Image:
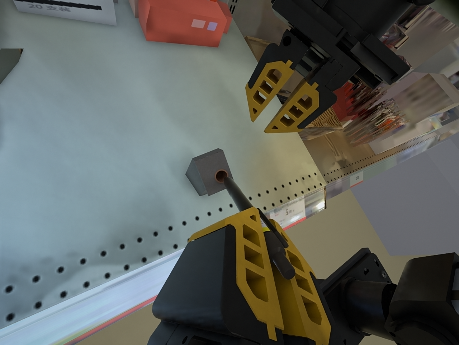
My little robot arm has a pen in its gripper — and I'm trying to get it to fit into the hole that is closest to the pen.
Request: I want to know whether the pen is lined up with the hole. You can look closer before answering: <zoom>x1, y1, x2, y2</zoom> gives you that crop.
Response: <zoom>170, 120, 270, 220</zoom>
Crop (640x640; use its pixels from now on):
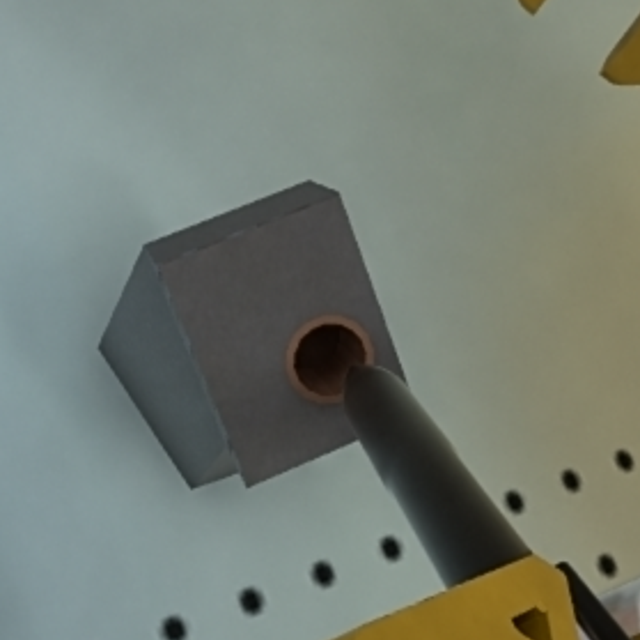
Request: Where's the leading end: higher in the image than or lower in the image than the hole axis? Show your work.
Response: Leading end at (356, 372), hole at (330, 359)
Gap along the axis ≈ 1.2 mm
Pushed straight in, it lands at (355, 371)
Its miss has a component of 12.7 px down in the image
Scale that way ≈ 5.49 px/mm
Offset = 12.7 / 5.49 = 2.3 mm
Final answer: Lower
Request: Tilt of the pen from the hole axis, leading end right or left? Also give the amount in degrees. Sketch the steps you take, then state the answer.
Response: Leading end at (356, 372)
50 mm back along its center line: (425, 472)
If it were straight, that would be at (442, 454)
The difference has a component of 16.2 px left
At about 6.91 px/mm, that's 16.2 / 6.91 = 2.3 mm
Its back end leans asin(2.3 / 50) = 3° that way, so its leading end points right
Final answer: 3° right
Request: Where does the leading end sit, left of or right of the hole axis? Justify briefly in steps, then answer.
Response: Leading end at (356, 372), hole at (330, 359)
Gap along the axis ≈ 1.2 mm
Pushed straight in, it lands at (355, 371)
Its miss has a component of 24.7 px right
Scale that way ≈ 5.48 px/mm
Offset = 24.7 / 5.48 = 4.5 mm
Final answer: Right
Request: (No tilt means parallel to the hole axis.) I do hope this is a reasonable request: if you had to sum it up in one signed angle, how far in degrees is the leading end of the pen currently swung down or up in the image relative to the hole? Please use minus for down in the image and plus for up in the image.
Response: +3°
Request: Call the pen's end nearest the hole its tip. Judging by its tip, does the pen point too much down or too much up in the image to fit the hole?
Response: up
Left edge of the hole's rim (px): (293, 362)
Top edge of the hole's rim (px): (329, 322)
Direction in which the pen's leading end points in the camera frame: [-0.21, -0.25, 0.95]
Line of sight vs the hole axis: 18°
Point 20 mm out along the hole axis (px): (357, 386)
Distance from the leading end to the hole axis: 5.1 mm
